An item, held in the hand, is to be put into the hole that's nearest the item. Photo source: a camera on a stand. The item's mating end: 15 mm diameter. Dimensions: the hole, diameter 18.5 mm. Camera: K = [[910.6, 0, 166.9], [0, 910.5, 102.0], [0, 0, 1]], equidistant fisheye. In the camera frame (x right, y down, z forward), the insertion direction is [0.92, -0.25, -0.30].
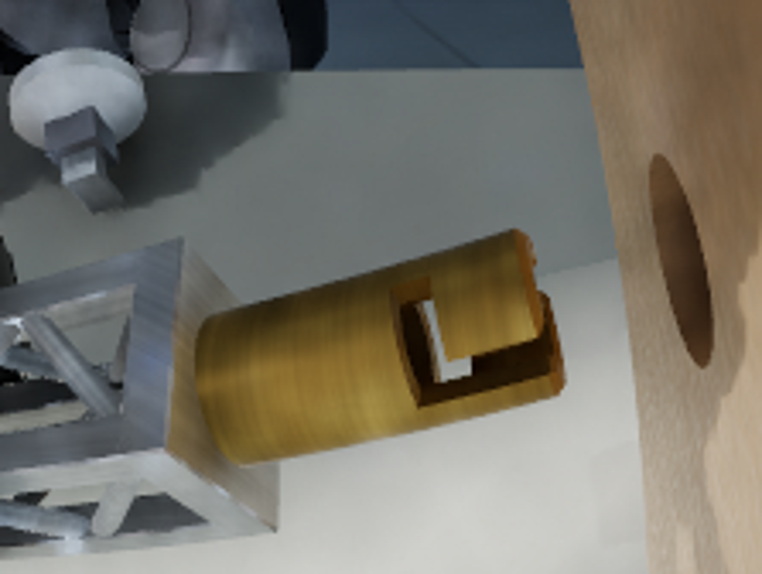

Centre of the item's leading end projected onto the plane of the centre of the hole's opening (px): (679, 274)
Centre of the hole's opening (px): (680, 261)
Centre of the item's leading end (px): (547, 309)
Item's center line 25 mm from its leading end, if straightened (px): (268, 367)
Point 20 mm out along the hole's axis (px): (452, 317)
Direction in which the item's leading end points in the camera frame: [0.86, -0.32, -0.39]
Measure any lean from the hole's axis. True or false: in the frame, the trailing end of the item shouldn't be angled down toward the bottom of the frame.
True
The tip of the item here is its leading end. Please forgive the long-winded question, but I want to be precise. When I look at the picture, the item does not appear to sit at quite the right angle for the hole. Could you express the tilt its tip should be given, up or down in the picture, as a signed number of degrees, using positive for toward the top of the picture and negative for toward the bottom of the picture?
-3°
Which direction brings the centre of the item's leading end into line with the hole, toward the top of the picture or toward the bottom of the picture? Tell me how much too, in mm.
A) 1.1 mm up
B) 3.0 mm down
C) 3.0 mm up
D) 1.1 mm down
A
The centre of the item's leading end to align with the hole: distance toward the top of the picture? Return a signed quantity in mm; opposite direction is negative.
+1.1
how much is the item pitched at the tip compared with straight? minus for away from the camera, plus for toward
+7°
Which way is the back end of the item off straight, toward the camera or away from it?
Away from the camera, by 7°.
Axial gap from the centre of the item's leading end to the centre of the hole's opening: 11.9 mm
